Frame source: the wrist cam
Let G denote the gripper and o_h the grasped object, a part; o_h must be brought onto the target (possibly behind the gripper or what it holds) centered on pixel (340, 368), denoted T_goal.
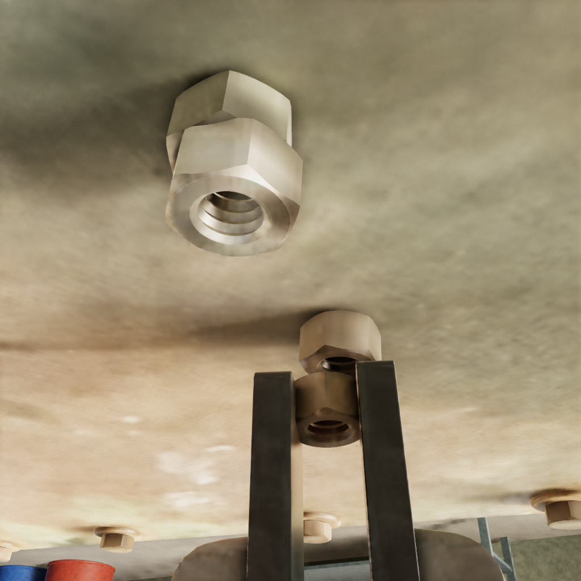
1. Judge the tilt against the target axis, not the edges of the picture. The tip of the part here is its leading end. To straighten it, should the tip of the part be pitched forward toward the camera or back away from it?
The tip should be pitched forward toward the camera.
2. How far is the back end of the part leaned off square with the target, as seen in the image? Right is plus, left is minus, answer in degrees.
3°
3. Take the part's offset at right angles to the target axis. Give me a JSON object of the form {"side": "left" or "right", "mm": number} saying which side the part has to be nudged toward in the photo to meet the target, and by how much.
{"side": "right", "mm": 3}
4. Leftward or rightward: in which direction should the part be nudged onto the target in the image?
Rightward
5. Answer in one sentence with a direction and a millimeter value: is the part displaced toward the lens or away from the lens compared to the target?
It is displaced 3 mm away from the lens.
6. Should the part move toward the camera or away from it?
toward
